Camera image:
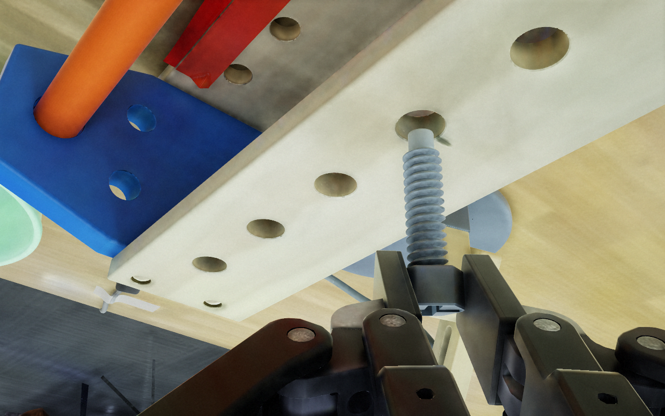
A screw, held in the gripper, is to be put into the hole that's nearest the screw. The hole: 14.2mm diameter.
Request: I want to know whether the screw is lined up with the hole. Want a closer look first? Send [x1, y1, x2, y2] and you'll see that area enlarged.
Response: [310, 40, 560, 290]
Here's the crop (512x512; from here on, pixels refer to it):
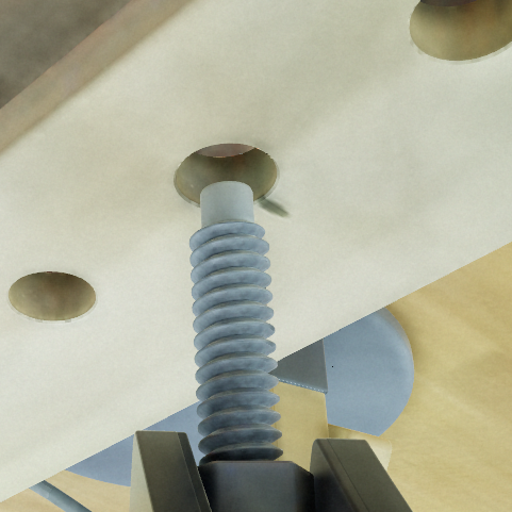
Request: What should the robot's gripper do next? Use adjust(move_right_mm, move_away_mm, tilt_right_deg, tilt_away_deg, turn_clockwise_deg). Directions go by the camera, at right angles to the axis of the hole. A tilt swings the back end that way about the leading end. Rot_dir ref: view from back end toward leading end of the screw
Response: adjust(0.1, 1.8, 0, -14, 0)
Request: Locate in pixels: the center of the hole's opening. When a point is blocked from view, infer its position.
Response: [226, 178]
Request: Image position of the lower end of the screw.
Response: [226, 190]
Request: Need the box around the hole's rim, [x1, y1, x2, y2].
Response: [176, 144, 277, 209]
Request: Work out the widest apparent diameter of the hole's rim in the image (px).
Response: 102
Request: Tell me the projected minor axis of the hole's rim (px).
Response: 65
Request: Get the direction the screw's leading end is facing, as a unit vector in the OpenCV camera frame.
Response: [-0.01, -0.95, 0.32]
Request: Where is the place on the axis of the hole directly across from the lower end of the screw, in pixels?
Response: [227, 198]
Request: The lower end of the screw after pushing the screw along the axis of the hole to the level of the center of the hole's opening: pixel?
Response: [224, 170]
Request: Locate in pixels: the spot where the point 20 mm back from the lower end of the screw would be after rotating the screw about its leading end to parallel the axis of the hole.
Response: [232, 307]
